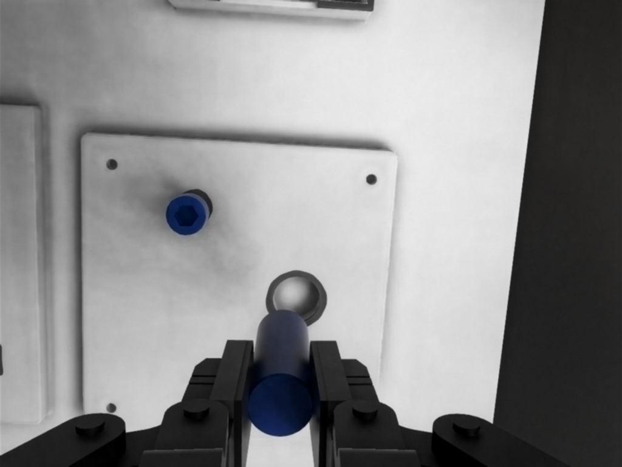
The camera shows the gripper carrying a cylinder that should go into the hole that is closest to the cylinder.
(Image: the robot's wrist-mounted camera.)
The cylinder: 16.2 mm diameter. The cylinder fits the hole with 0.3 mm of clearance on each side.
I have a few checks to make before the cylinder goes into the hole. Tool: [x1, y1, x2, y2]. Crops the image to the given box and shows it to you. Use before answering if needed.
[210, 170, 420, 380]
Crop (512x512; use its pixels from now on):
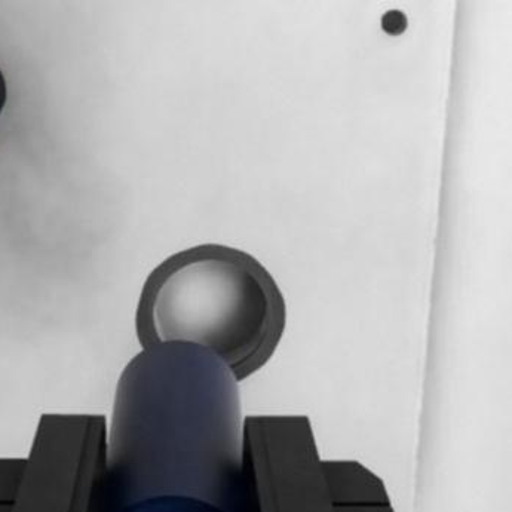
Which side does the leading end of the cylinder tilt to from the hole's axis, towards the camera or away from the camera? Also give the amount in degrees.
0 degrees
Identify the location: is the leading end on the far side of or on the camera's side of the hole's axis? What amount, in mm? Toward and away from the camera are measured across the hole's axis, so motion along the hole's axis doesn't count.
far side, 3 mm
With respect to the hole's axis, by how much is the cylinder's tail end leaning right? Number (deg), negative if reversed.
0
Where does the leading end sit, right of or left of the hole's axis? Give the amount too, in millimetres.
left, 4 mm
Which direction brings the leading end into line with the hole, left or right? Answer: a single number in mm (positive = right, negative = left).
4
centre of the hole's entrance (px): (211, 316)
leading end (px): (177, 398)
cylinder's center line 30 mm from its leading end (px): (174, 494)
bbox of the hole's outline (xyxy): [153, 260, 268, 371]
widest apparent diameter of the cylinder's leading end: 125 px
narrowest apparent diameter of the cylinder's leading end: 118 px
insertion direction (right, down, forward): [-0.03, -0.18, 0.98]
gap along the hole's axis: 27 mm
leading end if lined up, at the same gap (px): (212, 376)
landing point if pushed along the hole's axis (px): (180, 335)
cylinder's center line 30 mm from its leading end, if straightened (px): (173, 493)
